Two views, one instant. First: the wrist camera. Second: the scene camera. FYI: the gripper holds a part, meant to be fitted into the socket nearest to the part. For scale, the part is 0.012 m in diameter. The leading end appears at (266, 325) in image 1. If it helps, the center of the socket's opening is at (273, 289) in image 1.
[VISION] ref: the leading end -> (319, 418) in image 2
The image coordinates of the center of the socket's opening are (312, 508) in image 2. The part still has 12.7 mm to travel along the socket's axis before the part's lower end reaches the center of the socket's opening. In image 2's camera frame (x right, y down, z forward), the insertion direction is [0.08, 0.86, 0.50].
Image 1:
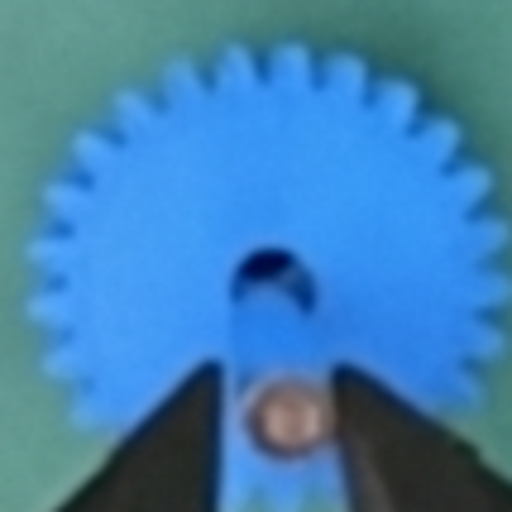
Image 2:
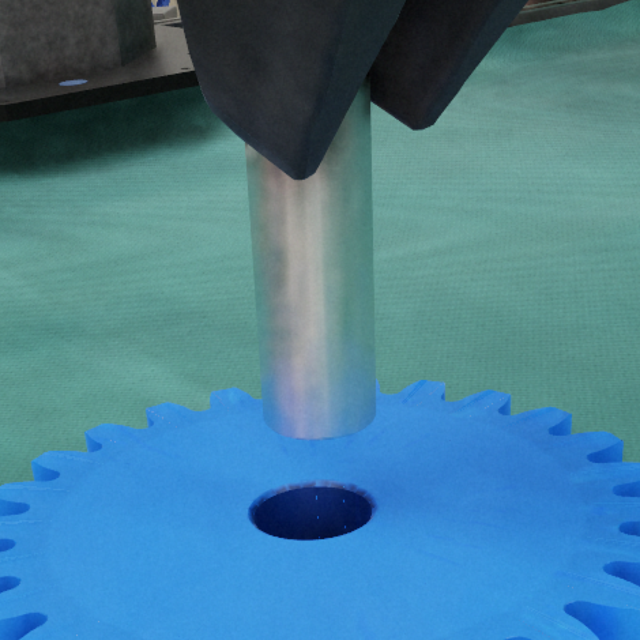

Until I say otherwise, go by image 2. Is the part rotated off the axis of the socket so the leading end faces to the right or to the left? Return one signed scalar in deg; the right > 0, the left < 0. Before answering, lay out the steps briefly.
Leading end at (319, 418)
20 mm back along its center line: (311, 231)
If it were straight, that would be at (308, 231)
The difference has a component of 3.6 px to the right
At about 10.16 px/mm, that's 3.6 / 10.16 = 0.4 mm
Its rear end leans asin(0.4 / 20) = 1° that way, so its leading end points to the left
Final answer: -1

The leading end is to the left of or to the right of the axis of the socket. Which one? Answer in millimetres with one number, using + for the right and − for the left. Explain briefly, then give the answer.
Leading end at (319, 418), socket at (312, 508)
Gap along the axis ≈ 12.7 mm
Pushed straight in, it lands at (326, 523)
Its miss has a component of 13.1 px to the right
Scale that way ≈ 8.88 px/mm
Offset = 13.1 / 8.88 = 1.5 mm
Final answer: 1.5

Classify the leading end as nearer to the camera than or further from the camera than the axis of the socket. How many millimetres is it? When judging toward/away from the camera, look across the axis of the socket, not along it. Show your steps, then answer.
Leading end at (319, 418), socket at (312, 508)
Gap along the axis ≈ 12.7 mm
Pushed straight in, it lands at (326, 523)
Its miss has a component of 15.2 px nearer to the camera
Scale that way ≈ 4.15 px/mm
Offset = 15.2 / 4.15 = 3.7 mm
Final answer: 3.7 mm nearer
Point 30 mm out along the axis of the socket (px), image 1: (286, 327)
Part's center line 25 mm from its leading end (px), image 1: (276, 367)
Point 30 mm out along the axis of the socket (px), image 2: (294, 248)
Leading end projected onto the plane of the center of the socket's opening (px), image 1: (262, 309)
